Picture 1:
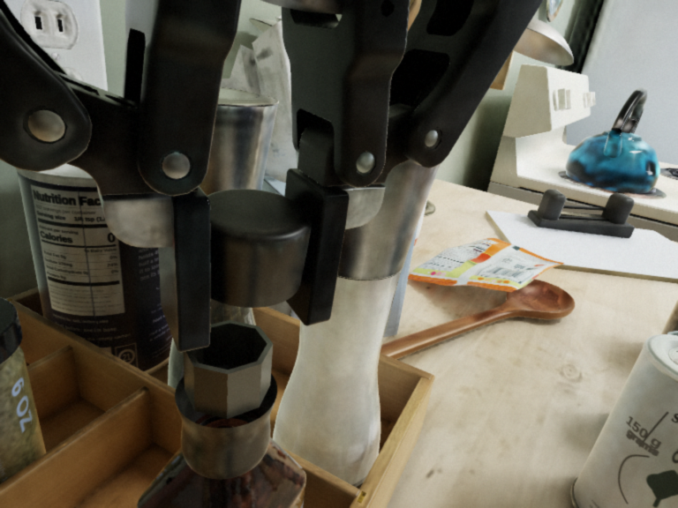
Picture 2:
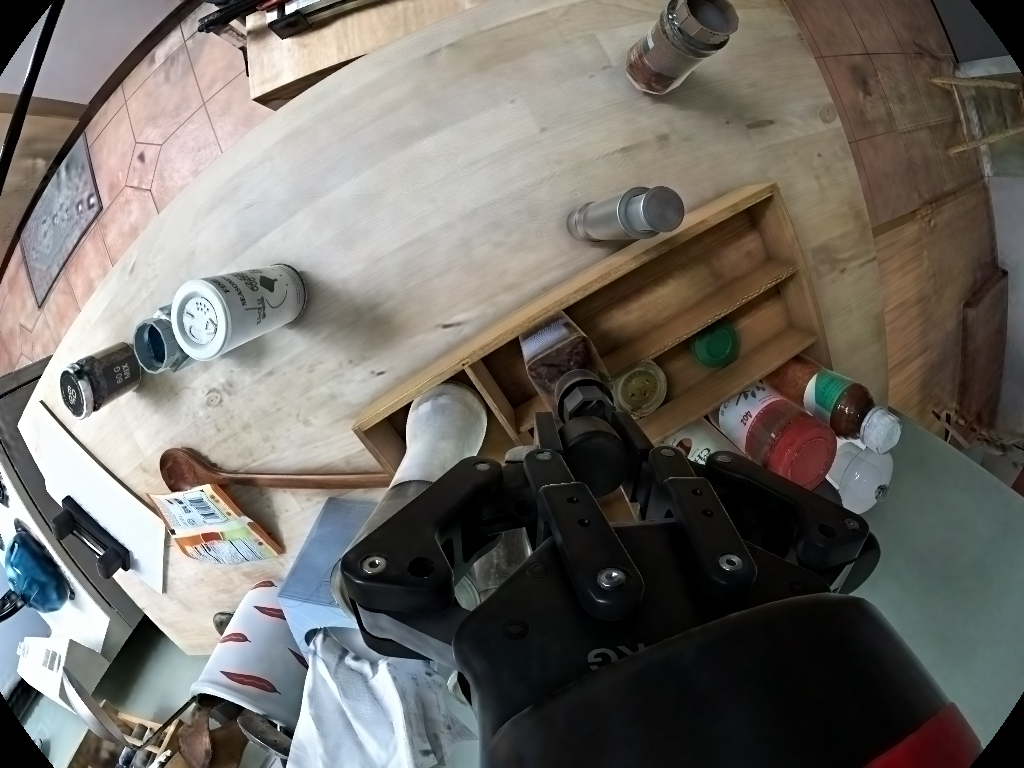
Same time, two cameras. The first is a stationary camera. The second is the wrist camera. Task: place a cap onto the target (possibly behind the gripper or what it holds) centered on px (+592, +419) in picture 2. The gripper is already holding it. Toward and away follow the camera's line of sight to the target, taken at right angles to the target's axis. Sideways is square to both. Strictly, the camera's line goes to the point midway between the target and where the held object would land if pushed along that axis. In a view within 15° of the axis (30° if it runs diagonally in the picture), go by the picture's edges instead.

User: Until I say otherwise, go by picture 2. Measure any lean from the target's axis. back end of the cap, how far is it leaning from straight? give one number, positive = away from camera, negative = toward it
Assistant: -5°

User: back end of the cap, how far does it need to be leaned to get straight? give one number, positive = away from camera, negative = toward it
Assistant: +5°

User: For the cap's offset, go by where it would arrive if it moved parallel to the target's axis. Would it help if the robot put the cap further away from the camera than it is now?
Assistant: No

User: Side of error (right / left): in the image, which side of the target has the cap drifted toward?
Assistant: Left

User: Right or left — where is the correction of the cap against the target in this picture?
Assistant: Right
